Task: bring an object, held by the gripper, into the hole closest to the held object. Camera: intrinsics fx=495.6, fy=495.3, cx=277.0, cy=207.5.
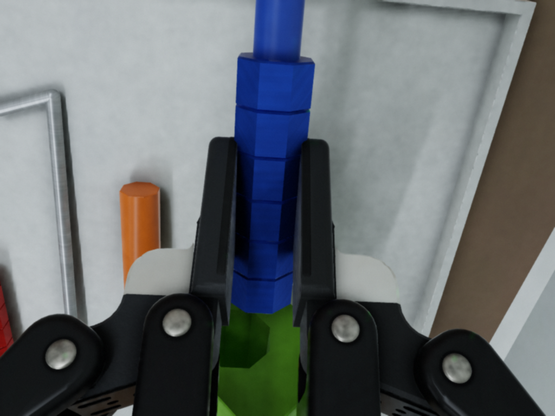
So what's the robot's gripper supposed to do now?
Tilt the object's tail end 20° toward the viewer, pivoting on its leading end. Move the object 5 mm to the left. Then guide it straight in.
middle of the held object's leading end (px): (259, 296)
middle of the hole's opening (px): (237, 337)
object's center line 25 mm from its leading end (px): (265, 208)
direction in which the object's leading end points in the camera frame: [-0.07, 0.91, 0.40]
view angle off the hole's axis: 31°
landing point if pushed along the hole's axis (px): (254, 338)
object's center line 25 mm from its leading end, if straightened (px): (266, 230)
